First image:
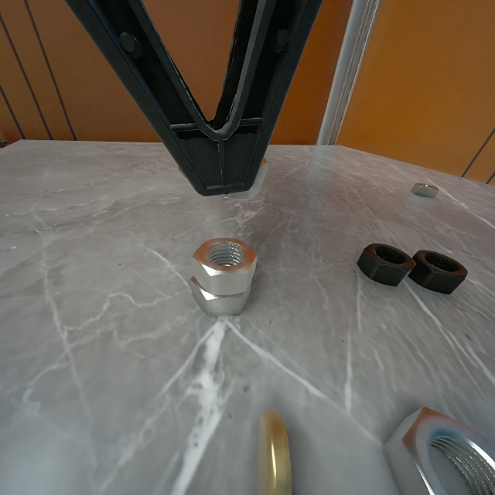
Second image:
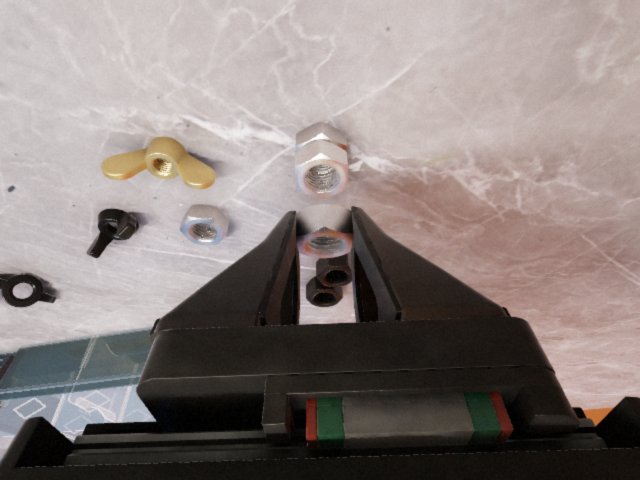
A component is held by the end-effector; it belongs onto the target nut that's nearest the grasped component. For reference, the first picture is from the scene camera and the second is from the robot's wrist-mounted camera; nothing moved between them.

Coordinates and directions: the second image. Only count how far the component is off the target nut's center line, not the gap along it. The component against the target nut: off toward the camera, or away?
toward the camera
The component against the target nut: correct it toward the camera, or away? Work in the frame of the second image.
away
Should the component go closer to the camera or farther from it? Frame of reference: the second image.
Farther
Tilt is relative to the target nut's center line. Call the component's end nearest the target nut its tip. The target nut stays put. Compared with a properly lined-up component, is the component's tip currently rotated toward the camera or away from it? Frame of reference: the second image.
The tip is rotated 14° toward the camera.
